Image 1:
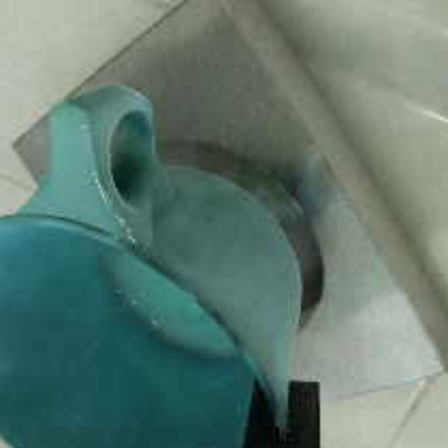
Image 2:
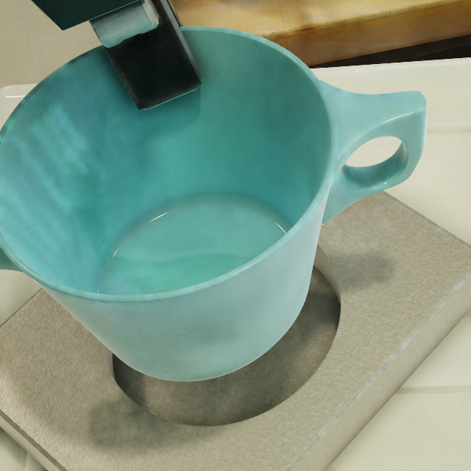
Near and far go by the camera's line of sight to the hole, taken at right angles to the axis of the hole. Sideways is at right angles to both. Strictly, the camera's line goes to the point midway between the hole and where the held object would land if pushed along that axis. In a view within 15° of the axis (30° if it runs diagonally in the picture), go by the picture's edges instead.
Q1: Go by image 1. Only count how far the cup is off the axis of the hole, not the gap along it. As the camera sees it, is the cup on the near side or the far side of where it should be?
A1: the near side
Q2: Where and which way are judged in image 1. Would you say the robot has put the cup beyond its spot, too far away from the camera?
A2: No
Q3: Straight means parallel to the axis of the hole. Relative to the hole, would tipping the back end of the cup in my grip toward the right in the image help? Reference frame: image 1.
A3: No
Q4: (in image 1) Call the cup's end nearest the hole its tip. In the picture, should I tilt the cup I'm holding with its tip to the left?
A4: No
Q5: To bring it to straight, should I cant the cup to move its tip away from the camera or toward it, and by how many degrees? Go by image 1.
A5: Tip toward the camera, 2°
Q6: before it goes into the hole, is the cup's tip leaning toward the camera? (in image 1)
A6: no
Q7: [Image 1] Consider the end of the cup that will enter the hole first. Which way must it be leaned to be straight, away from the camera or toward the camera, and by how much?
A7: Toward the camera, 2°
